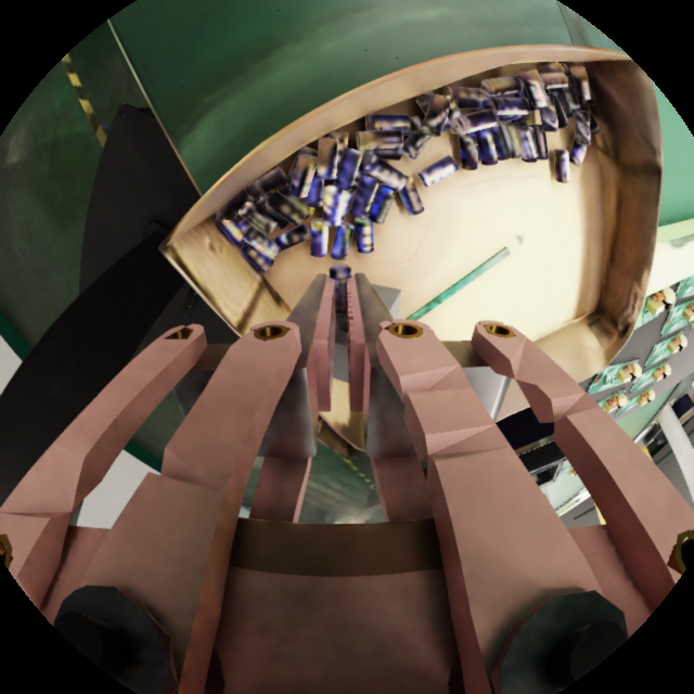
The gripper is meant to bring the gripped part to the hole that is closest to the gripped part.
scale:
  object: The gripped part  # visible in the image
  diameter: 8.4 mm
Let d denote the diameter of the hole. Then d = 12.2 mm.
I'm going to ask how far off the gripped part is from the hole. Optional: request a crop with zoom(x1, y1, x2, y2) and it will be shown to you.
zoom(270, 250, 380, 360)
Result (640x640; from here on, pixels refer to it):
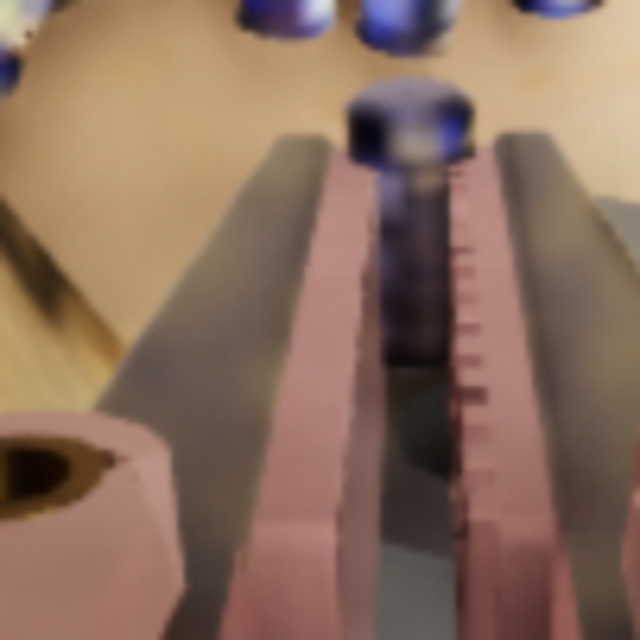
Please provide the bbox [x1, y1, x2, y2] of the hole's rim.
[396, 378, 565, 482]
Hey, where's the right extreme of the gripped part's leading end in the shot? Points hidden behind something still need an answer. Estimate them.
(479, 347)
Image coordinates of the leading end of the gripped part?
(418, 349)
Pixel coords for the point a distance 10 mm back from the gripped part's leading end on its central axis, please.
(413, 213)
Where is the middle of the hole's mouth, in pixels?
(480, 428)
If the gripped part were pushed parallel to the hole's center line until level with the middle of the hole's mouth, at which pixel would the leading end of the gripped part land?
(423, 431)
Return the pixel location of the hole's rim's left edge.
(394, 433)
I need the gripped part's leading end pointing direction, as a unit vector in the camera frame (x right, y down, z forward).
[0.02, 0.83, 0.56]
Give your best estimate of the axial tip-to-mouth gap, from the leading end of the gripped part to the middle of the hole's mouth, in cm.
0.71 cm
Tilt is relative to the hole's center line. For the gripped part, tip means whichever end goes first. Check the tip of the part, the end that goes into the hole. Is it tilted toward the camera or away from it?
Toward the camera
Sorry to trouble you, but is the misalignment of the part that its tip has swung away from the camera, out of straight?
No
